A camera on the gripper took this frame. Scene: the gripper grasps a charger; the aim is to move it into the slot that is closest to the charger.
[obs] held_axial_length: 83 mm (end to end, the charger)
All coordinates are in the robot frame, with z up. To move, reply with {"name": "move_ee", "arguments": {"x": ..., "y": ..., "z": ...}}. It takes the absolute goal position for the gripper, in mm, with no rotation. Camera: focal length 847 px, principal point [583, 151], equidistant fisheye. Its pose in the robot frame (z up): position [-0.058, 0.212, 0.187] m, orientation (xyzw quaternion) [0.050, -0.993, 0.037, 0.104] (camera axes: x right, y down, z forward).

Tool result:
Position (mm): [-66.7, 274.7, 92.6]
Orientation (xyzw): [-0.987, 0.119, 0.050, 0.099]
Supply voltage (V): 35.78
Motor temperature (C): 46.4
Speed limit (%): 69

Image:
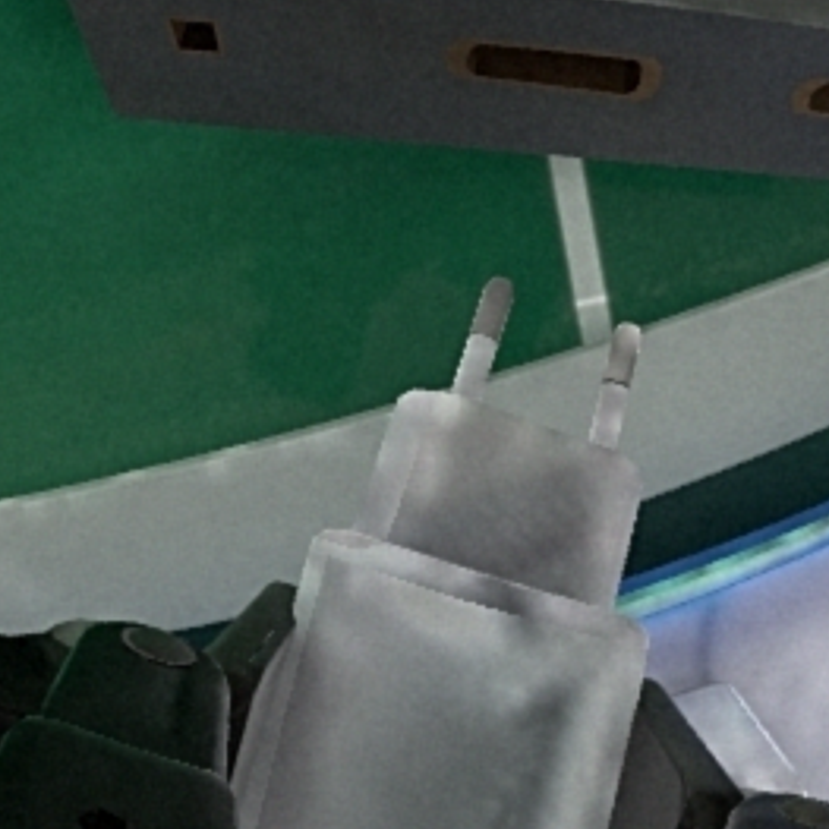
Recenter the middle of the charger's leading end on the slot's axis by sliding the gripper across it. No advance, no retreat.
{"name": "move_ee", "arguments": {"x": -64.0, "y": 271.7, "z": 98.0}}
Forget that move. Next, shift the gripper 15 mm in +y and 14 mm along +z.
{"name": "move_ee", "arguments": {"x": -66.7, "y": 289.7, "z": 106.6}}
